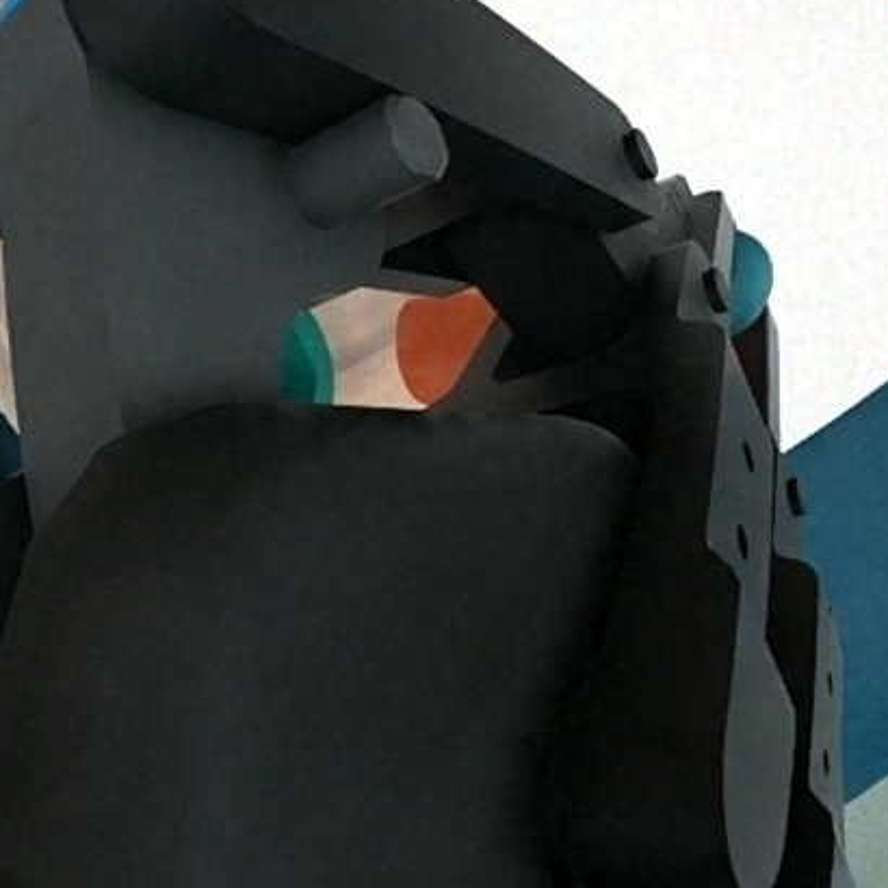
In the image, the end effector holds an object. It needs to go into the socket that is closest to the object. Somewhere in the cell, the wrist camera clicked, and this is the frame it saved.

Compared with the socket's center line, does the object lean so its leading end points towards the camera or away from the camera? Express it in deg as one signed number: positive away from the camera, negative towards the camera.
-2
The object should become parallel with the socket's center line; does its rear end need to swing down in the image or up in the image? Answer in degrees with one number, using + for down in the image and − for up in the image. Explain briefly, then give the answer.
Leading end at [420, 351]
50 mm back along its center line: [704, 302]
If it were straight, that would be at [701, 293]
The difference has a component of 9.2 px down in the image
At about 6.49 px/mm, that's 9.2 / 6.49 = 1.4 mm
Its rear end leans asin(1.4 / 50) = 2° that way, so its leading end points up in the image
Answer: -2
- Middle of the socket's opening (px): [283, 370]
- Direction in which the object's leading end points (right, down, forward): [-0.89, 0.17, 0.43]
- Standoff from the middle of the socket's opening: 31.0 mm
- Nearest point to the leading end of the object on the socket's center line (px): [418, 342]
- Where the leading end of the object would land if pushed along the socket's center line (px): [285, 378]
